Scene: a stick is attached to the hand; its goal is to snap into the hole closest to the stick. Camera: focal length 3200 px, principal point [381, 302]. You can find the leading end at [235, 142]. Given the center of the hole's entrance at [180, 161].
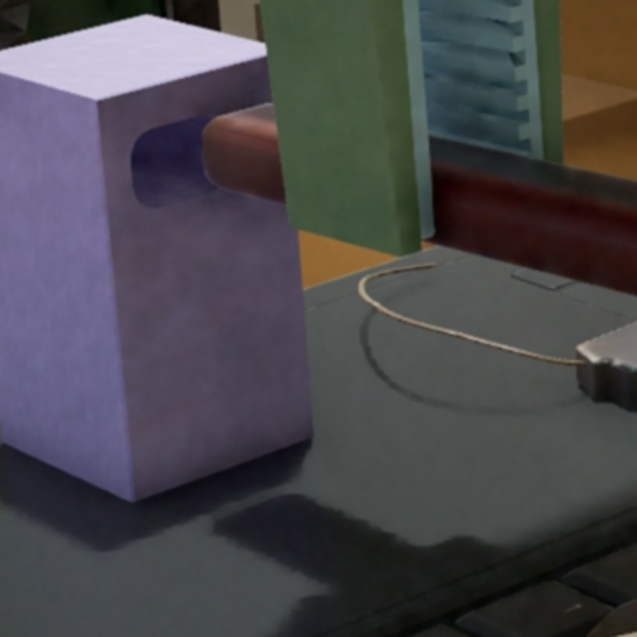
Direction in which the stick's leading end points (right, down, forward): [-0.63, -0.18, 0.75]
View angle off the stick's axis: 38°
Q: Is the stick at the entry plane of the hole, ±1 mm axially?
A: No
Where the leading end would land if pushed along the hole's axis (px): [220, 138]
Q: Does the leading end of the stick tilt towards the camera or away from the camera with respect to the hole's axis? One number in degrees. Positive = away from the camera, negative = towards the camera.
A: 1
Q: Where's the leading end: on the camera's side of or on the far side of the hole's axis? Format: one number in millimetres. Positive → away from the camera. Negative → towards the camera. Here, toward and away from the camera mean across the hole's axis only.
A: 6
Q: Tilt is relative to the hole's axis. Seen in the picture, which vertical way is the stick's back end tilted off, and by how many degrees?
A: Up, 2°
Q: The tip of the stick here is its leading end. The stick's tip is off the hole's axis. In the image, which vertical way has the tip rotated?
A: Down
